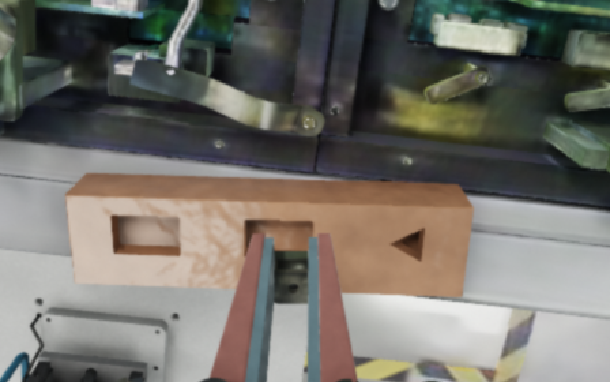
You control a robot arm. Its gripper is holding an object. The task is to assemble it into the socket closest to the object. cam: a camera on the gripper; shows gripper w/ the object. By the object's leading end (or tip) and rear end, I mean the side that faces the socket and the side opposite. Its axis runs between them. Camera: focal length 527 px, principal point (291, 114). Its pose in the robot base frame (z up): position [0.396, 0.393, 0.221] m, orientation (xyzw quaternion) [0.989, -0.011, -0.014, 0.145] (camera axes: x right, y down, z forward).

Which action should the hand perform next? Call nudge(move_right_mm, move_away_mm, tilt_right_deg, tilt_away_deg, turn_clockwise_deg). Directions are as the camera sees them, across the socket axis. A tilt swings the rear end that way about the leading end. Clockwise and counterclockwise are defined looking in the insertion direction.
nudge(-4.1, 7.8, 1, 0, 3)
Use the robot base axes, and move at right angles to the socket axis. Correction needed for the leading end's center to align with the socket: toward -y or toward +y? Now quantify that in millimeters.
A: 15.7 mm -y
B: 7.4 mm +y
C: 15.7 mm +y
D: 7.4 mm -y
D
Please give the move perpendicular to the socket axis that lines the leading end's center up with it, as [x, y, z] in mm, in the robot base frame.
[-4.8, -7.4, 0.0]
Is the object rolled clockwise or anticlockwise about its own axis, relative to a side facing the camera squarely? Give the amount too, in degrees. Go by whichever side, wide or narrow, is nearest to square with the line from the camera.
5° anticlockwise
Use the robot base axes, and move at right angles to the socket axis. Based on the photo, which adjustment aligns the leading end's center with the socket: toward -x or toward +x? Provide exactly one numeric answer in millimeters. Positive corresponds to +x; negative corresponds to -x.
-4.8
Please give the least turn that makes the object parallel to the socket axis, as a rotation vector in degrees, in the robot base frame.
[0, 1, 0]
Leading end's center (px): (286, 266)
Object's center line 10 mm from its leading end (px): (285, 282)
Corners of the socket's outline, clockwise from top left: (244, 219), (313, 221), (312, 261), (244, 258)
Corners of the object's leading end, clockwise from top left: (254, 251), (318, 250), (319, 281), (255, 282)
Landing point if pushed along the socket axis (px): (289, 224)
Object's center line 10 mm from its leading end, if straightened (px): (285, 283)
